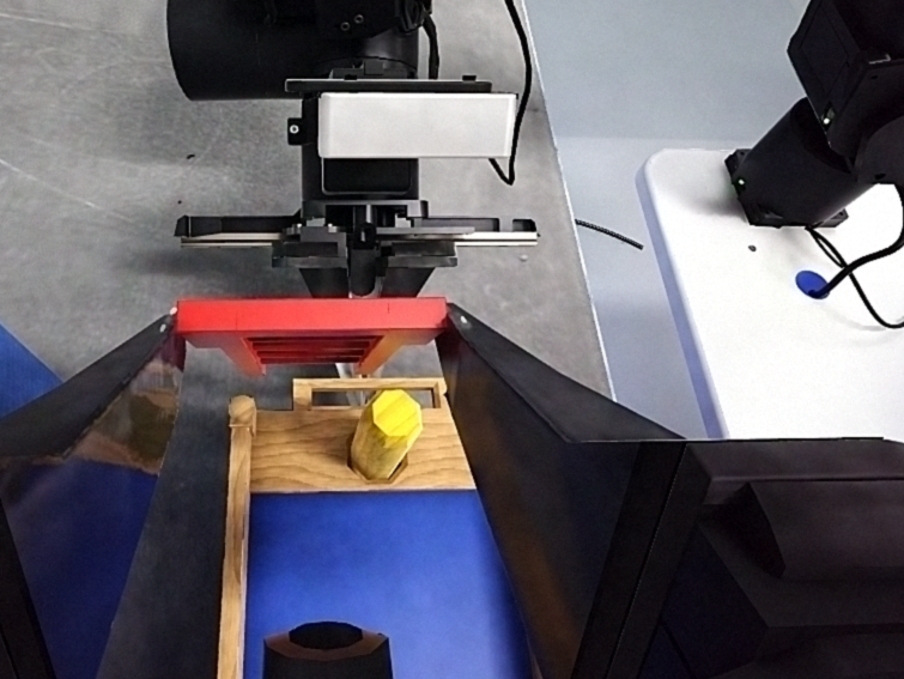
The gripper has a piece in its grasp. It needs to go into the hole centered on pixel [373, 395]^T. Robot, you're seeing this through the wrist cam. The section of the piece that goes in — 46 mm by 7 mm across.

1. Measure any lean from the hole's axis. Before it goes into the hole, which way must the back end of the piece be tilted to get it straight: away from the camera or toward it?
The back end must be tilted 12° away from the camera.
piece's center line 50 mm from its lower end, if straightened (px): (310, 311)
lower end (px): (309, 367)
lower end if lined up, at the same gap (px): (376, 387)
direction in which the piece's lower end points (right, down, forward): [-0.04, 0.30, 0.95]
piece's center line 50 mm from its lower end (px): (310, 348)
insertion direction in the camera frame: [-0.03, 0.50, 0.87]
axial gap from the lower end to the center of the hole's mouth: 10.9 mm

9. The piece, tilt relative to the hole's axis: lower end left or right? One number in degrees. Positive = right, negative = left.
-2
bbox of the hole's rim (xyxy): [308, 382, 438, 409]

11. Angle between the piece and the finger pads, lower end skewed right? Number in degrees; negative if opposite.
-1

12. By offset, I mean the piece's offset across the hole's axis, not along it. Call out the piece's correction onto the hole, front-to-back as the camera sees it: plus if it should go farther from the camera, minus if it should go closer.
-2.8 mm

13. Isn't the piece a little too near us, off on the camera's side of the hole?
No
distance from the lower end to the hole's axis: 25.9 mm
